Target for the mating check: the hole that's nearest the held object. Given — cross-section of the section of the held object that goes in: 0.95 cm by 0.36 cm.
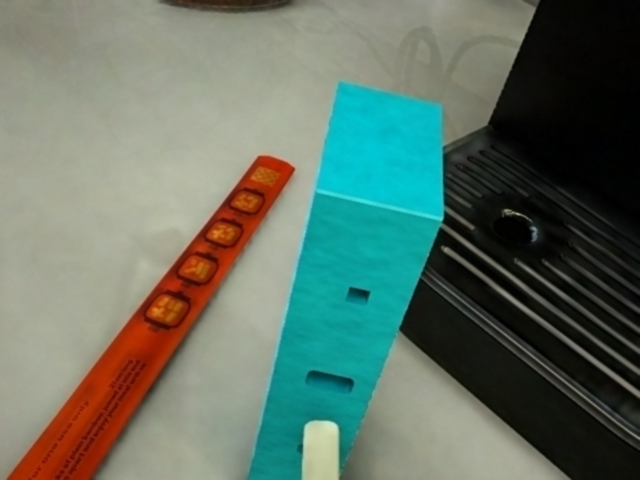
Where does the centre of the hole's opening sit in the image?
[329, 382]

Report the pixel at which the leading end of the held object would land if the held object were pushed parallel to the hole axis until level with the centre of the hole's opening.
[327, 384]

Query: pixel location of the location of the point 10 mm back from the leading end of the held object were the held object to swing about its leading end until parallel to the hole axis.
[317, 455]

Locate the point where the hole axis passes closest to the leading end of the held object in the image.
[324, 421]

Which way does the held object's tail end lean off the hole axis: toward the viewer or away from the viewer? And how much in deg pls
Away, 2 degrees

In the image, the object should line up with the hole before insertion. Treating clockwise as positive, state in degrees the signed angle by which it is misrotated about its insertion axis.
-10°

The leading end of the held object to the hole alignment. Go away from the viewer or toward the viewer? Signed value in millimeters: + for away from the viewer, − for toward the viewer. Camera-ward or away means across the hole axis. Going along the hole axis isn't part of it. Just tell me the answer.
-0.9

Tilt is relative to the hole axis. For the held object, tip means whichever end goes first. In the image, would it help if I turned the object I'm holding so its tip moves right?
Yes

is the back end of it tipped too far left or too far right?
right

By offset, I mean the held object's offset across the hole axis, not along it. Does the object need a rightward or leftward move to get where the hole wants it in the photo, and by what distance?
Rightward, 0.6 mm

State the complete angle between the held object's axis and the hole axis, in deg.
6 degrees
